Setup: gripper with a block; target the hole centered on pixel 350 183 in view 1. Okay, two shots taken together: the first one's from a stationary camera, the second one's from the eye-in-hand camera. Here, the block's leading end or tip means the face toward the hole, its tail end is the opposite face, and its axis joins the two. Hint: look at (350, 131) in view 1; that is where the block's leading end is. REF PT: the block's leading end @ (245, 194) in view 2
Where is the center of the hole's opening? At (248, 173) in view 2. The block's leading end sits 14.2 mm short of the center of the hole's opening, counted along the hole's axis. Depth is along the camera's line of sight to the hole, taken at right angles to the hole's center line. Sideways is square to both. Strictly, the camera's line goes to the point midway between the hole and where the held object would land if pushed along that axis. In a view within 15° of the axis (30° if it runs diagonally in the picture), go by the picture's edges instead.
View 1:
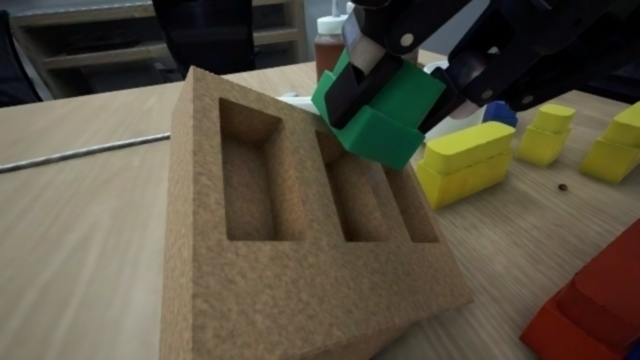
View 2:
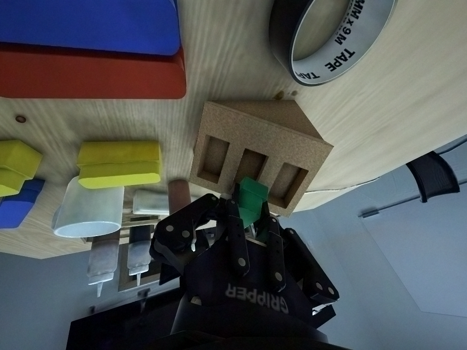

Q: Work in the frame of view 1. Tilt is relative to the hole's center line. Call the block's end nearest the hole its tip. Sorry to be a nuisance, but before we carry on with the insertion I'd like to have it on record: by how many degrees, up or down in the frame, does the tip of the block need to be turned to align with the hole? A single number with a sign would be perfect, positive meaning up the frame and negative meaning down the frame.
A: +19°
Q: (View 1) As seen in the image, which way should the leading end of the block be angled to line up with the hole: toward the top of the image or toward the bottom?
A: top
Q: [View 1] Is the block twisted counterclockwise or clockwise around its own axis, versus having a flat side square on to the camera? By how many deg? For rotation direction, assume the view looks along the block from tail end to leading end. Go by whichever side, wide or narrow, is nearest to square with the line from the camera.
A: 31° counterclockwise
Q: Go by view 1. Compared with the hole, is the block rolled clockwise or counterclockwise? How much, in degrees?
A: 11° clockwise
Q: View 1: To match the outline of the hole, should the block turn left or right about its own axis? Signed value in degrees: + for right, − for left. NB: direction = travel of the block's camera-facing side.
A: 11
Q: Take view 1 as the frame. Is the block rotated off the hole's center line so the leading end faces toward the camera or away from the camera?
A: toward
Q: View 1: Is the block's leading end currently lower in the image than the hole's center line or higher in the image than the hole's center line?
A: higher
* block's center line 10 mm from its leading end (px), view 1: (360, 114)
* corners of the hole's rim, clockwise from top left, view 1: (313, 129), (355, 143), (390, 242), (345, 241)
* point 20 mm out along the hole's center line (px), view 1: (379, 163)
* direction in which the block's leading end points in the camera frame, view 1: [-0.45, 0.79, 0.42]
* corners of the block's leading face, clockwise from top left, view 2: (245, 175), (269, 187), (245, 208), (226, 199)
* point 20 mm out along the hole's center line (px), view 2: (246, 180)
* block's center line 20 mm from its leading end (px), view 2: (242, 206)
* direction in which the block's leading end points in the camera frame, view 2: [0.24, -0.71, 0.66]
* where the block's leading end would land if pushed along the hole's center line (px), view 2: (246, 188)
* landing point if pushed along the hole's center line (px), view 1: (333, 147)
